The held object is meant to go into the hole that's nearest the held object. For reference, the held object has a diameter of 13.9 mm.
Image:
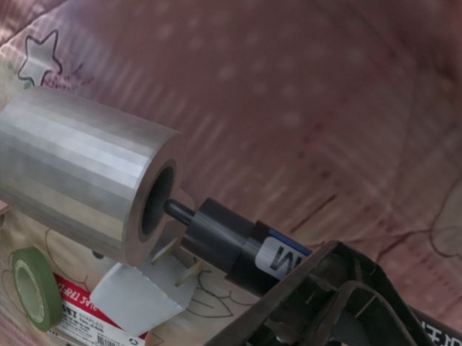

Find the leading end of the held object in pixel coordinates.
[164, 202]
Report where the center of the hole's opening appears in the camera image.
[158, 201]
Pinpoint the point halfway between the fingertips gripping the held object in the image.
[328, 290]
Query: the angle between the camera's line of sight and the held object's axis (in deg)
75 degrees
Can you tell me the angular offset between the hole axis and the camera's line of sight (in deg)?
74 degrees
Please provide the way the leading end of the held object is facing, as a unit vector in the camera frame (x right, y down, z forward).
[-0.85, -0.51, -0.13]
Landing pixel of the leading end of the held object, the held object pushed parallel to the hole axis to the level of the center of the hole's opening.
[153, 198]
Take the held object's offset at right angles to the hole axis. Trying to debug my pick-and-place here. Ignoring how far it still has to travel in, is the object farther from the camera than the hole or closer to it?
Closer
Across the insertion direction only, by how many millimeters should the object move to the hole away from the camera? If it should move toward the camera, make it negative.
+4.4 mm
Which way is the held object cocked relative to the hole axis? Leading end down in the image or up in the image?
Up
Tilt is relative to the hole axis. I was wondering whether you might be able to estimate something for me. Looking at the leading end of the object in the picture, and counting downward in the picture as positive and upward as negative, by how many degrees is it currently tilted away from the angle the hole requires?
-10°
